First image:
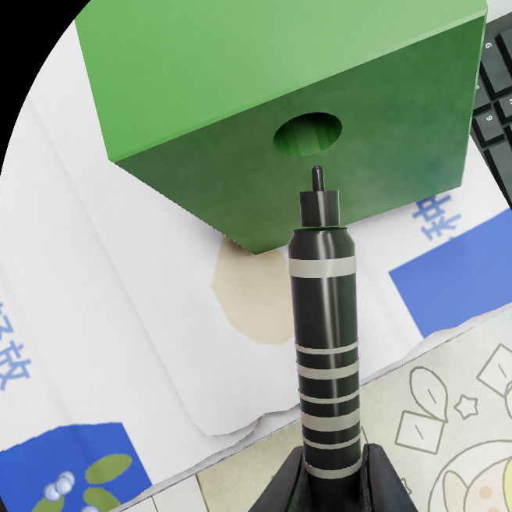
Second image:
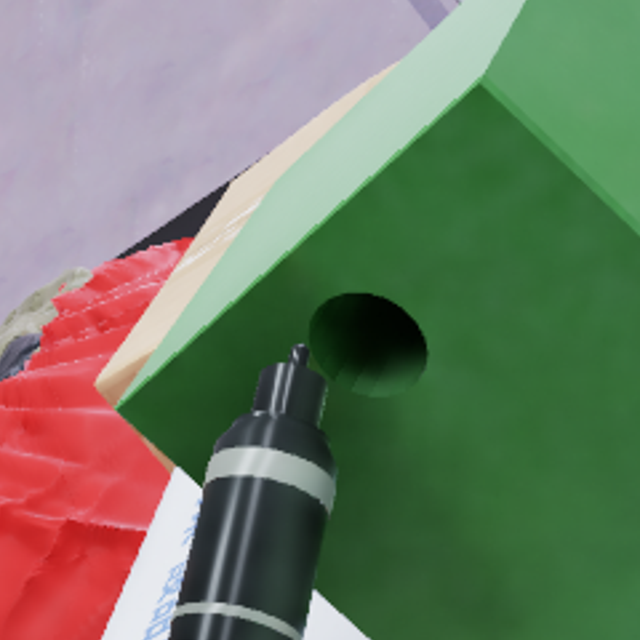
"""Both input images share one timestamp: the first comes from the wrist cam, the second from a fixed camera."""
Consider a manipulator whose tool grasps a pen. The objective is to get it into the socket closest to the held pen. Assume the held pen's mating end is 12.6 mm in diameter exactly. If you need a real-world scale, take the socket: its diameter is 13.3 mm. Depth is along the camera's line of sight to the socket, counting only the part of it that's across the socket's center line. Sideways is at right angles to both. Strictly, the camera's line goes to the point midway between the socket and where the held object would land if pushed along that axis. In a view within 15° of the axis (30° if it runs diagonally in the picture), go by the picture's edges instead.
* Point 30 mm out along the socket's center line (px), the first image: (348, 289)
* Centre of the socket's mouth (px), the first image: (307, 135)

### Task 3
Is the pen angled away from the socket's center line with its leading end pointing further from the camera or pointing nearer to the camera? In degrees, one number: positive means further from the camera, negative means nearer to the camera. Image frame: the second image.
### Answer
-22
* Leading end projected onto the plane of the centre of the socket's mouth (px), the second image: (329, 298)
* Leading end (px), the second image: (301, 344)
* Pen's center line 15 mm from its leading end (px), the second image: (272, 476)
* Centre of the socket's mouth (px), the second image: (367, 345)

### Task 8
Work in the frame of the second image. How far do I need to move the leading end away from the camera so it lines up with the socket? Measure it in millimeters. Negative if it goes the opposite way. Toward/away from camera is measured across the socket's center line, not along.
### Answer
3.0
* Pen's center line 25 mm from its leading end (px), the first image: (325, 308)
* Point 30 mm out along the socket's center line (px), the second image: (274, 516)

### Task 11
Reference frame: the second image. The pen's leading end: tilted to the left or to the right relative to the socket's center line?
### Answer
Left
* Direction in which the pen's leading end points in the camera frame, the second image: [0.22, -0.85, 0.47]
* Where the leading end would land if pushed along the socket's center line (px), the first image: (303, 114)
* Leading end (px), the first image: (317, 165)
